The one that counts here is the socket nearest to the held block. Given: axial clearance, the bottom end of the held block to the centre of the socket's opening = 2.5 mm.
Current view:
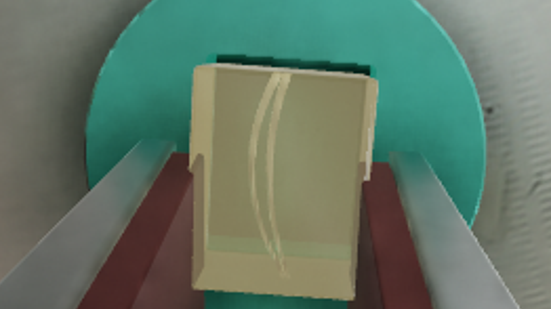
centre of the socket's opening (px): [284, 162]
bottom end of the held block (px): [284, 163]
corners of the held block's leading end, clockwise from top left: [214, 62], [368, 74], [351, 260], [204, 249]
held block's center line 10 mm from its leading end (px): [280, 179]
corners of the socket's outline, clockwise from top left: [206, 52], [376, 65], [359, 265], [197, 253]
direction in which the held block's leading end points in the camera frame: [0.00, -0.17, 0.98]
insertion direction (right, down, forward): [0.00, -0.19, 0.98]
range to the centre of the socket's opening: 8.3 cm
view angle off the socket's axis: 10°
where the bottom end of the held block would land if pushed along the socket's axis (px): [285, 160]

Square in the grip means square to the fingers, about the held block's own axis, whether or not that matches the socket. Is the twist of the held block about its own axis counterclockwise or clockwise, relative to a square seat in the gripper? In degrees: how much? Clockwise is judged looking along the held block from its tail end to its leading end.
clockwise, 2°

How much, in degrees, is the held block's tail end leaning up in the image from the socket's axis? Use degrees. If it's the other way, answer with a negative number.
1
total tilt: 1°
